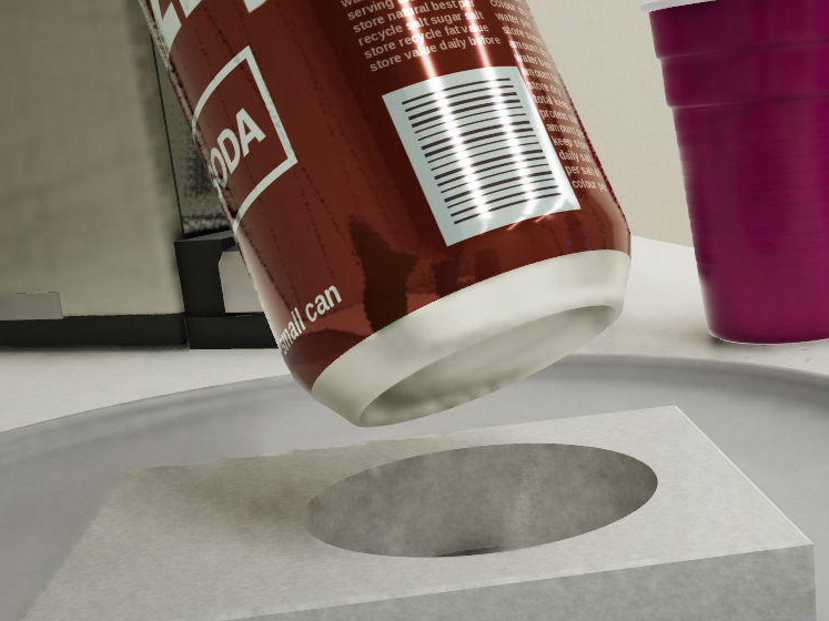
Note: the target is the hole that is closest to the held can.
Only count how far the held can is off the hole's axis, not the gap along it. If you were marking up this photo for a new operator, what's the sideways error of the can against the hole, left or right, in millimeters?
Right, 3 mm
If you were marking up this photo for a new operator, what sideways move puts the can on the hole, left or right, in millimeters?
Left, 3 mm
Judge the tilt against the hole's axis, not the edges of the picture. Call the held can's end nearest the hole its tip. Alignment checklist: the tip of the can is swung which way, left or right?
right
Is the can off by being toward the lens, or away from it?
Toward the lens, 7 mm.
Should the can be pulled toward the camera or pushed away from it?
pushed
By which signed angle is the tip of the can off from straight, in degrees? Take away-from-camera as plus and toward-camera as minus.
-23°
